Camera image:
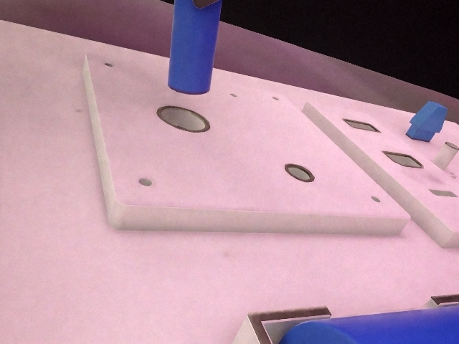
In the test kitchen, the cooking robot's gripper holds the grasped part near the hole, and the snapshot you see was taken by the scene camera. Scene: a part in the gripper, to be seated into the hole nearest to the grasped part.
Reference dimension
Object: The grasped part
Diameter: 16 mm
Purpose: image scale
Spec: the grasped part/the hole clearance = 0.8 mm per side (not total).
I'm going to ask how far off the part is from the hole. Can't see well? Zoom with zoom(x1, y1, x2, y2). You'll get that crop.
zoom(90, 0, 290, 200)
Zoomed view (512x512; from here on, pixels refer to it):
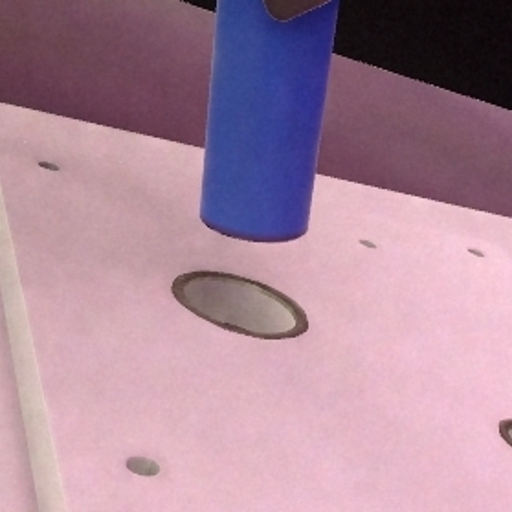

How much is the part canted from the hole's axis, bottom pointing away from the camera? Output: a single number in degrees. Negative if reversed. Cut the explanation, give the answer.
0

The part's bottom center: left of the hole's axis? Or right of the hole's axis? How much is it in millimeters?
Left, 1.6 mm

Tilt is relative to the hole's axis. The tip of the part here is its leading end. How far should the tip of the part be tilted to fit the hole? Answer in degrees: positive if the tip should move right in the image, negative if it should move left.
-10°

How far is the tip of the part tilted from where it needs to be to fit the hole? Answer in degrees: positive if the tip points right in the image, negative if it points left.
+10°
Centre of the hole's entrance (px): (241, 303)
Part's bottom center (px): (253, 224)
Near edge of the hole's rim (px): (234, 327)
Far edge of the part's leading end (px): (258, 208)
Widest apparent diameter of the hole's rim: 117 px
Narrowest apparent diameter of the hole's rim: 45 px
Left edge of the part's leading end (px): (199, 216)
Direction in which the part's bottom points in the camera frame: [-0.15, 0.86, 0.49]
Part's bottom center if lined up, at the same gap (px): (264, 228)
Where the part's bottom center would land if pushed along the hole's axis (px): (230, 300)
